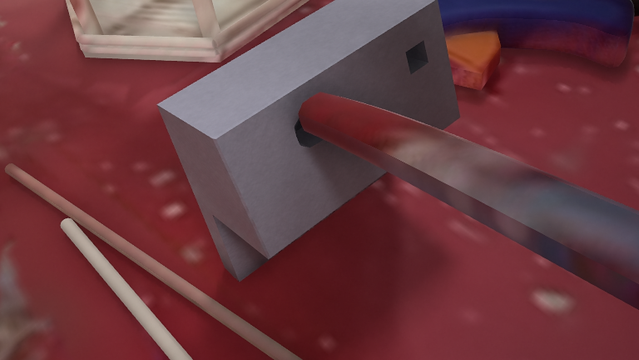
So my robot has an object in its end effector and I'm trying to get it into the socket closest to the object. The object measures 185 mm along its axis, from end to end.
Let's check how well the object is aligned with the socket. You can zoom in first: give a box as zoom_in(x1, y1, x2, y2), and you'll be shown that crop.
zoom_in(230, 0, 430, 200)
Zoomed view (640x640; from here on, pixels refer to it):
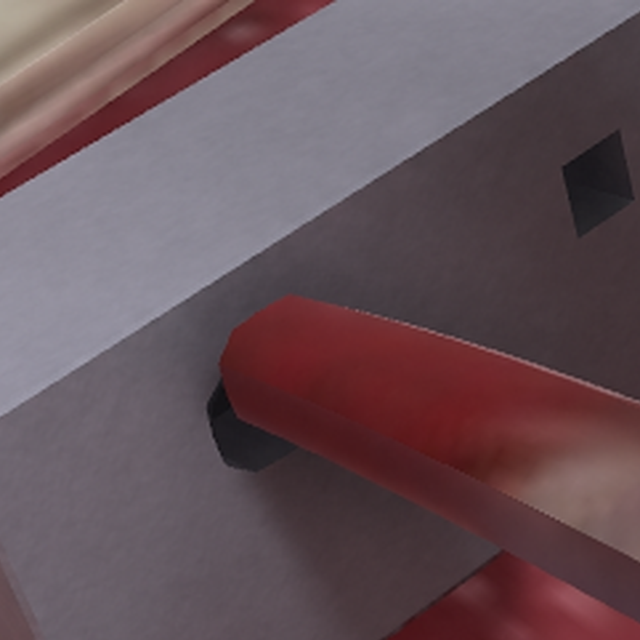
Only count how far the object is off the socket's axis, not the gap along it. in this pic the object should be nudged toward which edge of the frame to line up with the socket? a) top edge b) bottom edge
b
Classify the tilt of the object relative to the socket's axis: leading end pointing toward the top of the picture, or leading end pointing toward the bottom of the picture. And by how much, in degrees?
0°
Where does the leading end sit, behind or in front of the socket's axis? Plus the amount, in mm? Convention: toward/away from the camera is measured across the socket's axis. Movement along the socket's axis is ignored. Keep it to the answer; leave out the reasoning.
6 mm in front
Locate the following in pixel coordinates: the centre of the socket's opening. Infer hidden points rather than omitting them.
(273, 401)
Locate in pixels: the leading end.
(275, 357)
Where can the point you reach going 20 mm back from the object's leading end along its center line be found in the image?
(456, 435)
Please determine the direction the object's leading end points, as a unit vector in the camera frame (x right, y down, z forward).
[-0.58, -0.33, 0.75]
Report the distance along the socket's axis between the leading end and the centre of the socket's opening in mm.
6 mm
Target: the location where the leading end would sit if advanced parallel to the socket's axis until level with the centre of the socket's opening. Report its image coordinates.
(230, 337)
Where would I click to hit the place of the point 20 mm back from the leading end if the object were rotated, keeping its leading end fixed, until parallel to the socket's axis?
(456, 436)
